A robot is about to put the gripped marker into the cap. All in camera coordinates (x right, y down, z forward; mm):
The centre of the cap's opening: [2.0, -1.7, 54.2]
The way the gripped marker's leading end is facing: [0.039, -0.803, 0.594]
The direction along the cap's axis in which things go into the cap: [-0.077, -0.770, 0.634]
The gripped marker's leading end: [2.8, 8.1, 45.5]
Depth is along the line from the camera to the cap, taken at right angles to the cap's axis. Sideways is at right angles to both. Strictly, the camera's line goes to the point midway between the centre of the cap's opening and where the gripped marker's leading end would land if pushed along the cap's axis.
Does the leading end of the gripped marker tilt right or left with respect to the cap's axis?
right

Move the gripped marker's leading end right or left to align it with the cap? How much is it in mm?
0 mm

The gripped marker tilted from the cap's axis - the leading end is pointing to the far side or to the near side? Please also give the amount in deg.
near side, 2°

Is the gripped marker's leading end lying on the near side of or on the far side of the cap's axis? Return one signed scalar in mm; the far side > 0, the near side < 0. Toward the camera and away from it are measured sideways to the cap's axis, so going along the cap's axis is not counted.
-1
